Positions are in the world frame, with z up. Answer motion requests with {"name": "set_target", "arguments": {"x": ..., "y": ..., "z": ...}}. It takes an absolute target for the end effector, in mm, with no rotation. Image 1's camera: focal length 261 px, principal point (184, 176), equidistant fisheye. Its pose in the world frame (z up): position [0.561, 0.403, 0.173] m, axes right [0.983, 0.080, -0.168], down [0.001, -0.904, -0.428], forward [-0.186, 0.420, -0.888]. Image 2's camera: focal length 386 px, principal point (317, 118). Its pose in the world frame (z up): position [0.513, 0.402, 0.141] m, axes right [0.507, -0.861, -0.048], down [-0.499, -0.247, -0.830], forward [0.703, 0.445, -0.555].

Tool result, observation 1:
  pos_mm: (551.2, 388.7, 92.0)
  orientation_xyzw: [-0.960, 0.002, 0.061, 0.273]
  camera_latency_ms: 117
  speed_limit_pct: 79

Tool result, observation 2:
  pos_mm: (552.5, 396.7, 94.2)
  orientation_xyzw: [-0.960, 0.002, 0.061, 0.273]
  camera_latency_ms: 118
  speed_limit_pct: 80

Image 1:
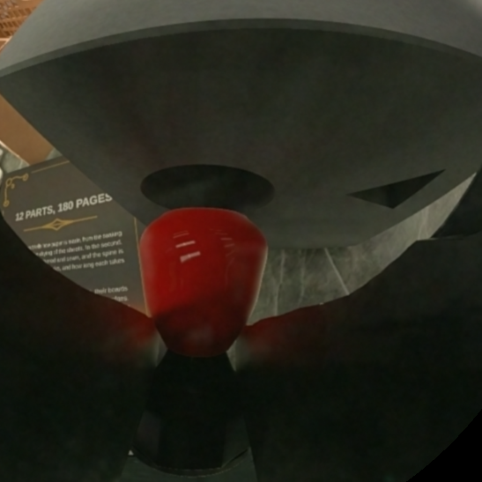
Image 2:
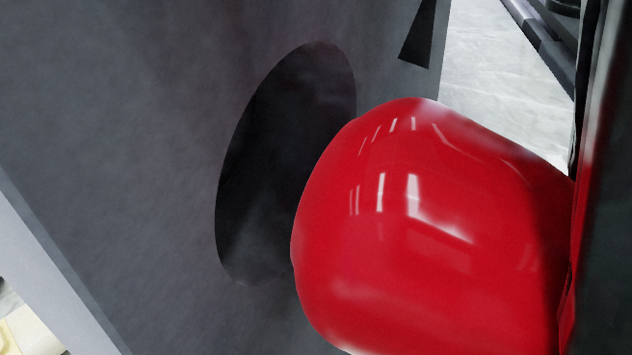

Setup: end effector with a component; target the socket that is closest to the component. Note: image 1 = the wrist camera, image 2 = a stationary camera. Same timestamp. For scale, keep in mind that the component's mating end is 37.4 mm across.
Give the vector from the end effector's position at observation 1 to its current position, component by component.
(1.3, 8.0, 2.2)
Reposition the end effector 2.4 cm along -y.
{"name": "set_target", "arguments": {"x": 552.5, "y": 372.7, "z": 94.2}}
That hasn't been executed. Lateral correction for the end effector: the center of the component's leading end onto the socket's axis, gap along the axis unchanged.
{"name": "set_target", "arguments": {"x": 553.3, "y": 396.7, "z": 97.0}}
